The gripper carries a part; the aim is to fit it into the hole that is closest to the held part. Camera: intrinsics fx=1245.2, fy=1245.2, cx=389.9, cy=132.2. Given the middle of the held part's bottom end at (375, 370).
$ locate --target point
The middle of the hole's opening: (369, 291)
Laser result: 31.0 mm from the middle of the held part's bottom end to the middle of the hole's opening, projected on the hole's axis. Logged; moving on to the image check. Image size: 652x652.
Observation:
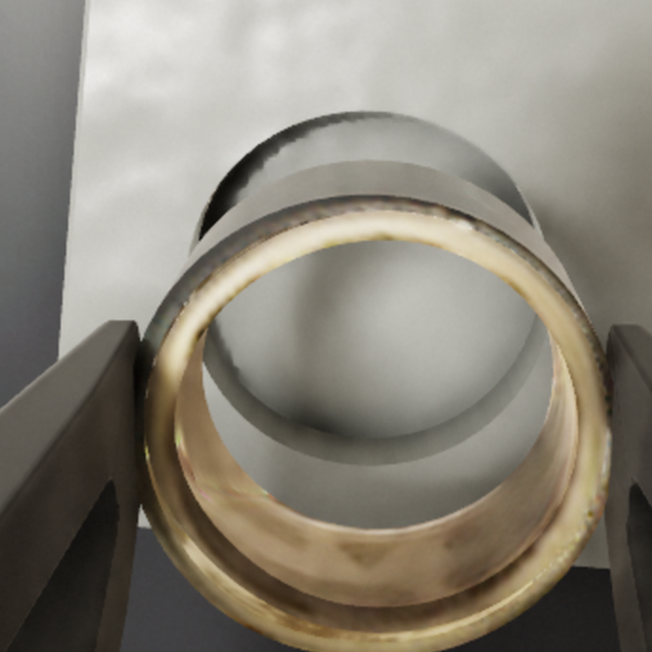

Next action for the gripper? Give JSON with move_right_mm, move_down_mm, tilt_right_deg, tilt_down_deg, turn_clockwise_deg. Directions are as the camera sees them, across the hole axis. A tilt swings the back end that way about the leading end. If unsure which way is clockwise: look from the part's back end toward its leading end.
{"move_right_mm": -0.4, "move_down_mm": -0.7, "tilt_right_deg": 1, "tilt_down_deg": -3, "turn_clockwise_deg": 0}
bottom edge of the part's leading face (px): (375, 572)
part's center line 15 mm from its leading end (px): (375, 427)
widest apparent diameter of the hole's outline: 366 px
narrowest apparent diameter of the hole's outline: 352 px
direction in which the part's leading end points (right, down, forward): [-0.01, -0.16, 0.99]
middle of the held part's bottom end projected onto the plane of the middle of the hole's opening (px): (372, 296)
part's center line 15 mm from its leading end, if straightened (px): (377, 420)
